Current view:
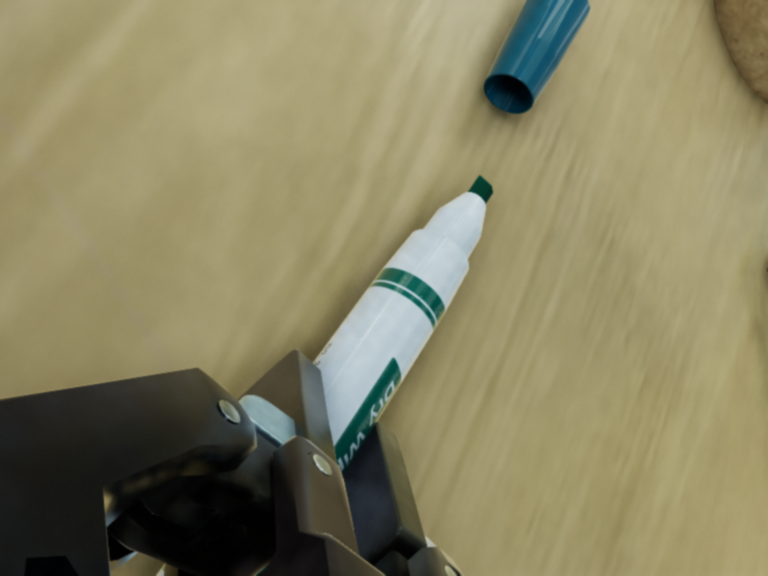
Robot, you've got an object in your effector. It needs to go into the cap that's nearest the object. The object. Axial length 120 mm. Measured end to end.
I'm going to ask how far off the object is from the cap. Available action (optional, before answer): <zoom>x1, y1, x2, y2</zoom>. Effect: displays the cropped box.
<zoom>430, 30, 670, 270</zoom>
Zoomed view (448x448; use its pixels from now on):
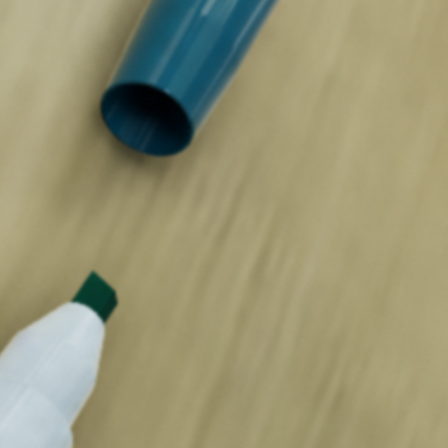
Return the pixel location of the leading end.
(103, 278)
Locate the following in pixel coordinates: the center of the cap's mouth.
(146, 119)
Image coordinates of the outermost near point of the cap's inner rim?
(161, 90)
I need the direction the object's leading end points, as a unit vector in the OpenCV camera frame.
[0.52, -0.74, 0.42]
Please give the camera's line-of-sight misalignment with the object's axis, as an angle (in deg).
54 degrees
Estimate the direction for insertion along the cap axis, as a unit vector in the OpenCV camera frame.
[0.46, -0.80, 0.40]
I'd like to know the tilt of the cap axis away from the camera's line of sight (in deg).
50 degrees
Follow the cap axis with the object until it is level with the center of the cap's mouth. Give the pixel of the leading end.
(178, 142)
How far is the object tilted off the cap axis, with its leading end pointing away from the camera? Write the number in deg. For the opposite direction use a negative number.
+2
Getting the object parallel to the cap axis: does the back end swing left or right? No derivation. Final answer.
right
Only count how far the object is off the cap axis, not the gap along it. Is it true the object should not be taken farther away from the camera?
Yes
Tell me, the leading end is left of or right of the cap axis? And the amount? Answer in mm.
right, 5.4 mm
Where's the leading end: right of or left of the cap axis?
right
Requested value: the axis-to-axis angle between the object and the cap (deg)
5 degrees
